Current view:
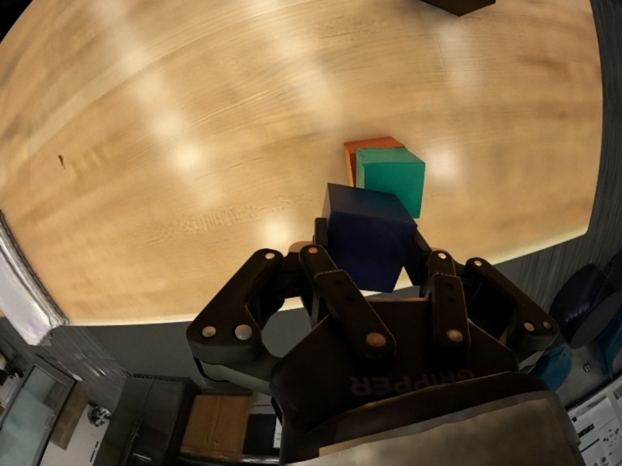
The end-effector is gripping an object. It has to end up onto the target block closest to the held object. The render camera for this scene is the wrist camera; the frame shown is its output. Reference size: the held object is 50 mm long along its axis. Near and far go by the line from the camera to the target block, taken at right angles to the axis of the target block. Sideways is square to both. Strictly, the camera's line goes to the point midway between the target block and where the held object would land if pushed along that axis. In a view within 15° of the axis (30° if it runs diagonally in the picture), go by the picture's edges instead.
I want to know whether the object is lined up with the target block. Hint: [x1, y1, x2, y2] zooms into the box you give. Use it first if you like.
[230, 90, 440, 300]
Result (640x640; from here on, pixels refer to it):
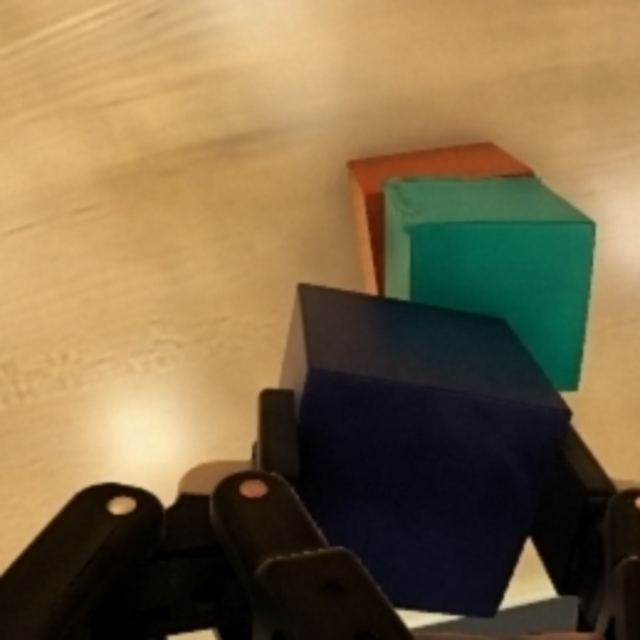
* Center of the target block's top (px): (498, 312)
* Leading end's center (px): (381, 395)
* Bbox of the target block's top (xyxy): [400, 220, 598, 400]
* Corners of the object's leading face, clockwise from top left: (297, 281), (505, 318), (452, 495), (262, 468)
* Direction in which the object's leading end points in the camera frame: [0.02, -0.47, 0.88]
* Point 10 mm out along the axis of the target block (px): (509, 328)
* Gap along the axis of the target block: 2 mm
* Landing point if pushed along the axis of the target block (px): (380, 391)

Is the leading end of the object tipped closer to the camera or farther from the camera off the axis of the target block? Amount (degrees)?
1.3° farther

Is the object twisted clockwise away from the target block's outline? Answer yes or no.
Yes

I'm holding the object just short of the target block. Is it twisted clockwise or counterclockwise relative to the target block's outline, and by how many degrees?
Clockwise, 12.4 degrees.

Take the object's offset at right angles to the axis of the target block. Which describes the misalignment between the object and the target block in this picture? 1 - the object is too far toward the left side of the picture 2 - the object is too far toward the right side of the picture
1

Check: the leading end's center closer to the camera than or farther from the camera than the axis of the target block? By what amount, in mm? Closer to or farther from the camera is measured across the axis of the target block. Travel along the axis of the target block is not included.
7 mm farther

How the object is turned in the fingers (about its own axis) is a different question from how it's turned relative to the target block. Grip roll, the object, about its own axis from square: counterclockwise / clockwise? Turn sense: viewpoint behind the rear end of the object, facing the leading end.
Clockwise
